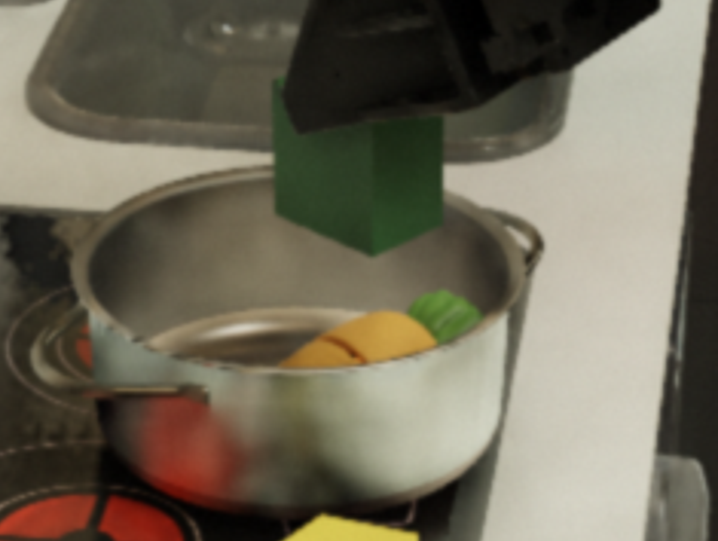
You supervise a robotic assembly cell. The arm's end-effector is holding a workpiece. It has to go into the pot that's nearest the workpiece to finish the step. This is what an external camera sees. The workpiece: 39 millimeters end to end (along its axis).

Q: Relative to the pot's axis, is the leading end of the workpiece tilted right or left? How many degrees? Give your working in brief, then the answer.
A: Leading end at x=358, y=219
20 mm back along its center line: x=357, y=151
If it were straight, that would be at x=359, y=151
The difference has a component of 1.2 px left
At about 3.8 px/mm, that's 1.2 / 3.8 = 0.3 mm
Its rear end leans asin(0.3 / 20) = 1° that way, so its leading end points right
Answer: 1° right
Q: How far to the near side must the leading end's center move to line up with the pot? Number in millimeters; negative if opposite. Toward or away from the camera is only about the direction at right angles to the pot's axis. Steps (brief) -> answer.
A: Leading end at x=358, y=219, pot at x=298, y=261
Gap along the axis ≈ 16.5 mm
Pushed straight in, it lands at x=357, y=274
Its miss has a component of 12.8 px to the near side
Scale that way ≈ 1.71 px/mm
Offset = 12.8 / 1.71 = 7.5 mm
Answer: -7.5
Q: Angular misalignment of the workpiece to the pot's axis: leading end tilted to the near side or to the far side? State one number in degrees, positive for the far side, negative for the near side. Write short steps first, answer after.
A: If it were straight, the workpiece would be seen about 63° from end-on
It's seen about 64° from end-on
Its rear end leans 64 - 63 = 1° to the far side, so its leading end points to the near side
Answer: -1
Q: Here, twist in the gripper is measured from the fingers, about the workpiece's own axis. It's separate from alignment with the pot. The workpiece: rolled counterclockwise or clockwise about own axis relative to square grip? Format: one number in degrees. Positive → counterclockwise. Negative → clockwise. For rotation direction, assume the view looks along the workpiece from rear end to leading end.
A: -11
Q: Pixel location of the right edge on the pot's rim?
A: x=514, y=262
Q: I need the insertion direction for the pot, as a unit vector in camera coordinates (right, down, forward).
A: [-0.01, 0.88, 0.47]
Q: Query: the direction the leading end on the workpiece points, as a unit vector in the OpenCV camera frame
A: [0.01, 0.88, 0.47]
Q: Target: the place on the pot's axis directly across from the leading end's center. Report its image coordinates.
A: x=298, y=206
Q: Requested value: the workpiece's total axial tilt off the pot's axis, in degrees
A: 1
